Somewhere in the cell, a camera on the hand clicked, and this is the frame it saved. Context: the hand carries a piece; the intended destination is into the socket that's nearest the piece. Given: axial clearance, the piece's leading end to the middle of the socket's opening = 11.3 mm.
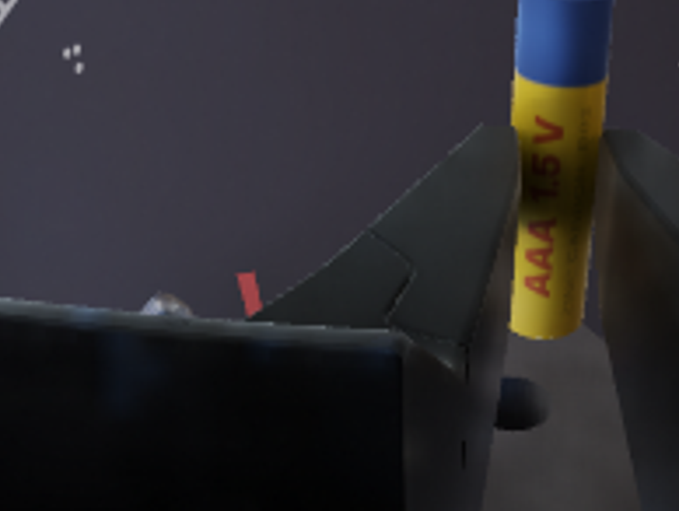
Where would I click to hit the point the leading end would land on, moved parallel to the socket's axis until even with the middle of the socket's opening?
[534, 388]

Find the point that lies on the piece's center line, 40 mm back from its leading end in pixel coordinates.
[565, 11]

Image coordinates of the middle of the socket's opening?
[510, 402]

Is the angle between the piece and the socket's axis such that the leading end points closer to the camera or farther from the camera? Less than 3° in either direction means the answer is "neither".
neither

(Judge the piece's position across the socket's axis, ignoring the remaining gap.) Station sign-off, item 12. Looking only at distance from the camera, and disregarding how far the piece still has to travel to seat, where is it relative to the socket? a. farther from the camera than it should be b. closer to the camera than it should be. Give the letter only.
a

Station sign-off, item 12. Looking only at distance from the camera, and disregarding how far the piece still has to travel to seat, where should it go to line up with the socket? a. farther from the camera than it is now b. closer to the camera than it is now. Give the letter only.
b

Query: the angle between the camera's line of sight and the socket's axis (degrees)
50°

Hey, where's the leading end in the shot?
[541, 318]

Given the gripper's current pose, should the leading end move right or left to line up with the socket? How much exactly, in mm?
left, 2.9 mm

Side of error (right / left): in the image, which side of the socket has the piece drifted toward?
Right

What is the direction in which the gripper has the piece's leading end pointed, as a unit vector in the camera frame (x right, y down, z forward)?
[-0.04, 0.93, 0.37]
